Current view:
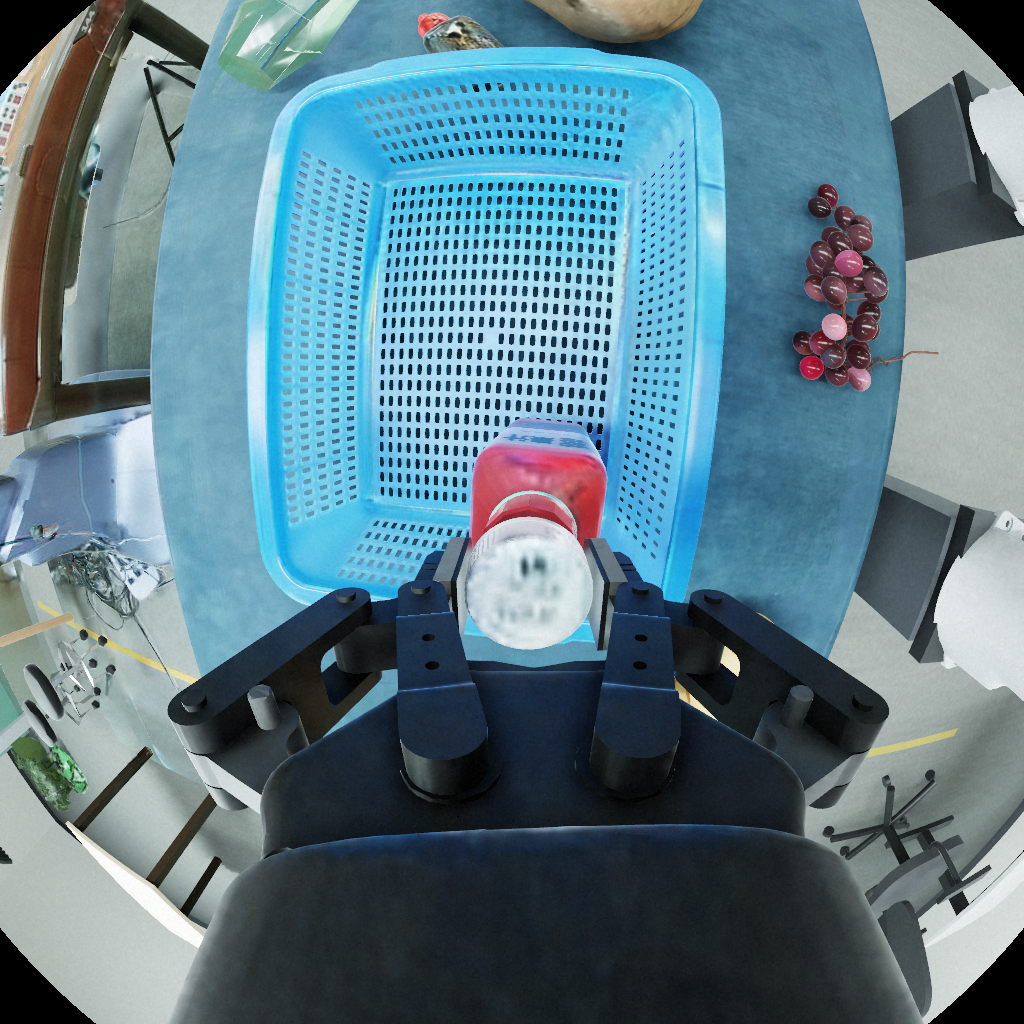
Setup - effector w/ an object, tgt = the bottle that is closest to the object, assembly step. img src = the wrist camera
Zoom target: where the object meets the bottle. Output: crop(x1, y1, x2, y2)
crop(410, 440, 610, 640)
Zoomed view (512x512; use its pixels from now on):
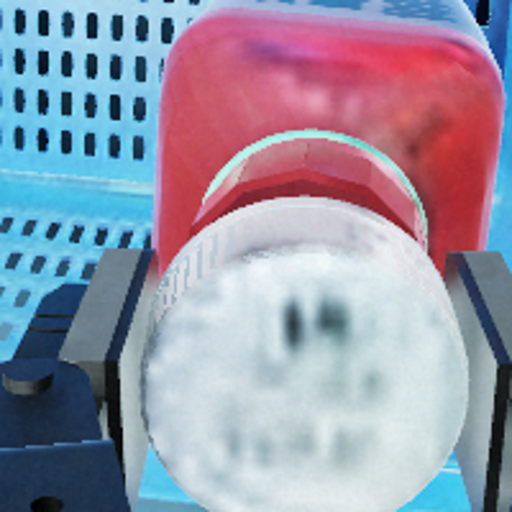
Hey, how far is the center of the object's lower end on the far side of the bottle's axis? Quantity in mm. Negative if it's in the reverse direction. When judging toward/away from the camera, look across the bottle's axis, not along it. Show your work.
Leading end at [301, 343], bottle at [302, 291]
Gap along the axis ≈ 7.7 mm
Pushed straight on, it lands at [305, 319]
Its miss has a component of 27.5 px further from the camera
Scale that way ≈ 6.79 px/mm
Offset = 27.5 / 6.79 = 4.1 mm
So: 4.1
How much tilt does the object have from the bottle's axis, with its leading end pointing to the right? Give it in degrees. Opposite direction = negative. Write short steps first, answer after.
Leading end at [301, 343]
10 mm back along its center line: [303, 378]
If it were straight, that would be at [294, 377]
The difference has a component of 8.4 px to the right
At about 8.21 px/mm, that's 8.4 / 8.21 = 1.0 mm
Its tail end leans asin(1.0 / 10) = 6° that way, so its leading end points to the left
So: -6
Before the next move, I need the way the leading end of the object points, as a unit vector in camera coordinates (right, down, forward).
[0.01, -0.29, 0.96]
